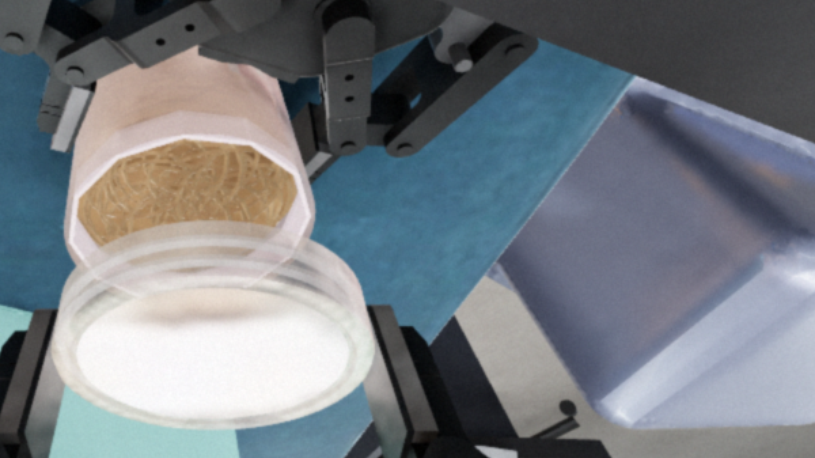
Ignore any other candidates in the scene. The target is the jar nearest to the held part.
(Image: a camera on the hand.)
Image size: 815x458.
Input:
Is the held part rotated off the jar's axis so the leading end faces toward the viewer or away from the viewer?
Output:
toward
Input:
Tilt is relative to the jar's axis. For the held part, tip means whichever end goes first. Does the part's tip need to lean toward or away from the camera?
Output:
It needs to lean away from the camera.
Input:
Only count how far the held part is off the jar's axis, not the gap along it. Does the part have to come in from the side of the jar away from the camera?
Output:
Yes
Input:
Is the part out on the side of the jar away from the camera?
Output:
Yes
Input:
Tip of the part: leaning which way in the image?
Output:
Right
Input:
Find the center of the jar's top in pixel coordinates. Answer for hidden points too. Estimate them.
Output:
[187, 229]
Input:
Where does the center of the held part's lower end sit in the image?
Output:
[211, 316]
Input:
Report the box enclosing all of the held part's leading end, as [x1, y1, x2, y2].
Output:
[61, 220, 362, 382]
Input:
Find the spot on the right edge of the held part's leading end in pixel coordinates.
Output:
[362, 310]
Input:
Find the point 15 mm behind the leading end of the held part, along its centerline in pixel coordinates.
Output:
[212, 368]
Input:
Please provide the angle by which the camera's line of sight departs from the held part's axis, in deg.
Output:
60°
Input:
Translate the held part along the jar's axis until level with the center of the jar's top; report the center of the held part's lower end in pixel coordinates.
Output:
[200, 239]
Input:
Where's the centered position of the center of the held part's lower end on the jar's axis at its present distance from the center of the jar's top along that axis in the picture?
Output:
[196, 306]
